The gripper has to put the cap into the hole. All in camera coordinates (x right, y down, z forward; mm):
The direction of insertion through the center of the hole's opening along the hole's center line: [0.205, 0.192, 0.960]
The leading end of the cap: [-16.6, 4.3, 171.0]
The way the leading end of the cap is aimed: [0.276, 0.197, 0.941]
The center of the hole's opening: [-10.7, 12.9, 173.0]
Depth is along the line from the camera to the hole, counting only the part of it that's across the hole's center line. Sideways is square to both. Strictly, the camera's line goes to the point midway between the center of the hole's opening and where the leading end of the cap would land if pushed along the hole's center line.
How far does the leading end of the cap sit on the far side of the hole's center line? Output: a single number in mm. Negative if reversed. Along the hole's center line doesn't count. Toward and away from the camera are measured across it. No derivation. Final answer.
8

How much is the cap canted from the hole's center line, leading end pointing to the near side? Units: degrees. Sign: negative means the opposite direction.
3.9

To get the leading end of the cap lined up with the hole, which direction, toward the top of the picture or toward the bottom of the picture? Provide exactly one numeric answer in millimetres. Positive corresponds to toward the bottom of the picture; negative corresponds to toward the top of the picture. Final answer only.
5
